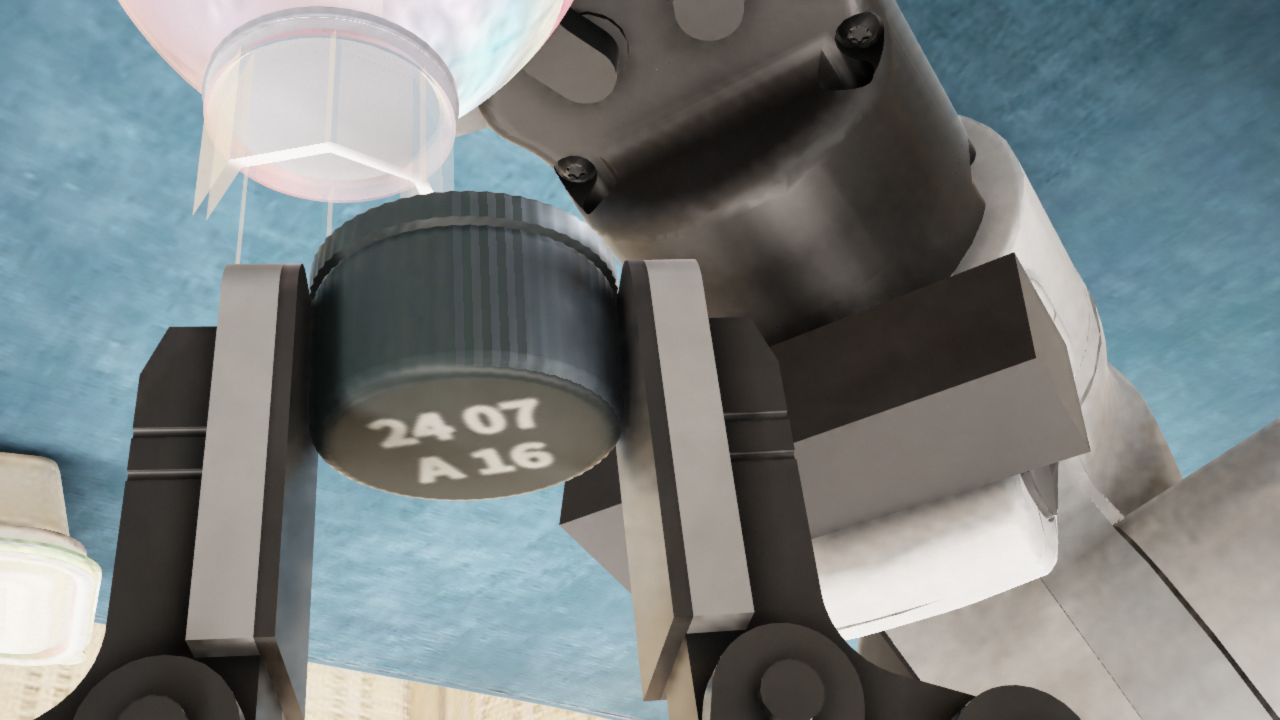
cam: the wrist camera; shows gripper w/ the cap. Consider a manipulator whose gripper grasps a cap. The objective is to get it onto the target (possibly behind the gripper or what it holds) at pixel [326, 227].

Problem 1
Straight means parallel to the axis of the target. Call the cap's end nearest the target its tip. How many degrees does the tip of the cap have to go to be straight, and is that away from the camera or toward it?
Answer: 2.8°, away from the camera

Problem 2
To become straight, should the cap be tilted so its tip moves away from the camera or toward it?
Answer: It should be tilted so its tip moves away from the camera.

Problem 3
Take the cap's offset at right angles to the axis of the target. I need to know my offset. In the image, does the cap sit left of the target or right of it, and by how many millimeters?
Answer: Right of it, 14.1 mm

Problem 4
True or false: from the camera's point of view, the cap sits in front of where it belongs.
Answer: False
